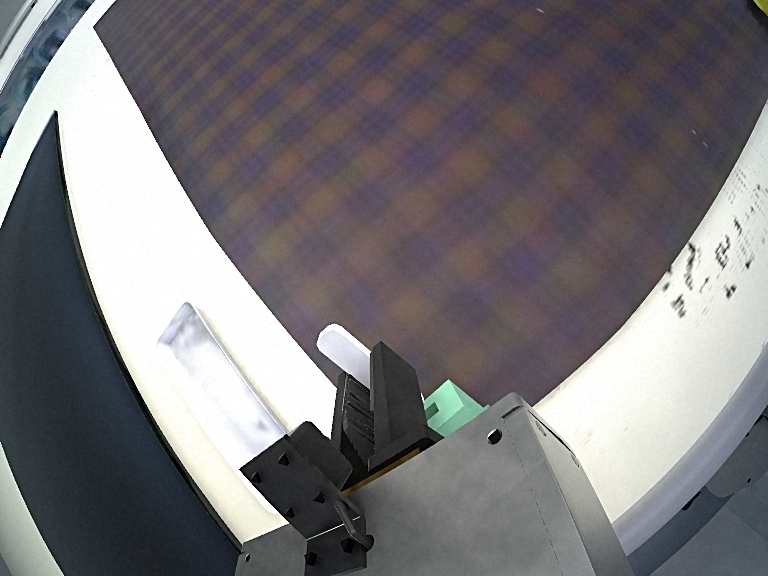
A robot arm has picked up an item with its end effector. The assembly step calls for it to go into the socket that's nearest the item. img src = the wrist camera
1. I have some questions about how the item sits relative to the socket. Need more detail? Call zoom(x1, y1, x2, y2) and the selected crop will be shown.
zoom(350, 330, 480, 460)
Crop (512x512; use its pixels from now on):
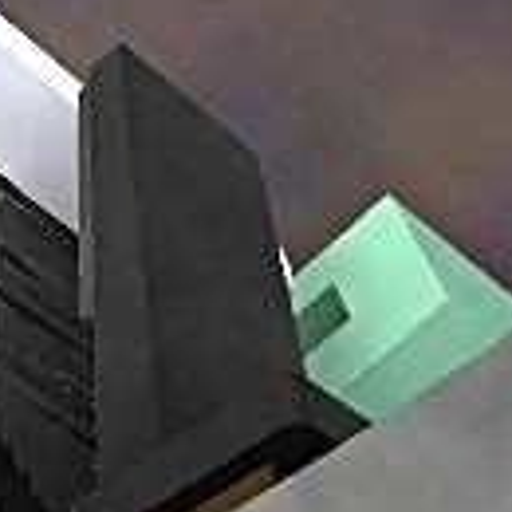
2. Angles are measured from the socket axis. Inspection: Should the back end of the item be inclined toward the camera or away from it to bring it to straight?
The back end should be inclined 4° toward the camera.
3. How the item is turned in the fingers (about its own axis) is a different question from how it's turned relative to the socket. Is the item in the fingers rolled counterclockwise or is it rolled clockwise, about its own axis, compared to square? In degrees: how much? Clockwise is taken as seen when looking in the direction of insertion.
counterclockwise, 2 degrees
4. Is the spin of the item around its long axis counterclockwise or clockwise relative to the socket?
clockwise
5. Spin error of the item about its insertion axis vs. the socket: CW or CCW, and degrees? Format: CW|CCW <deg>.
CW 7
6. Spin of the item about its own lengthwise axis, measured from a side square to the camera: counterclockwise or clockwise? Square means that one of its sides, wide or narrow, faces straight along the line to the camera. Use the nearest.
clockwise
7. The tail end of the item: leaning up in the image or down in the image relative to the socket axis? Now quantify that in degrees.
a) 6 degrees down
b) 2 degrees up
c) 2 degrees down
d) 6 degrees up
b
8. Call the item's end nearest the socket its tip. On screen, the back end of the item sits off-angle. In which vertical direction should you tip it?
Down
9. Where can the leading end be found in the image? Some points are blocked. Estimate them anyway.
(266, 309)
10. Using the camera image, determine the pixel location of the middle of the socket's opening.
(298, 336)
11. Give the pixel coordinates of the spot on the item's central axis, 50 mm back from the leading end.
(29, 121)
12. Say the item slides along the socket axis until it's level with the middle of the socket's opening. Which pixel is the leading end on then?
(300, 333)
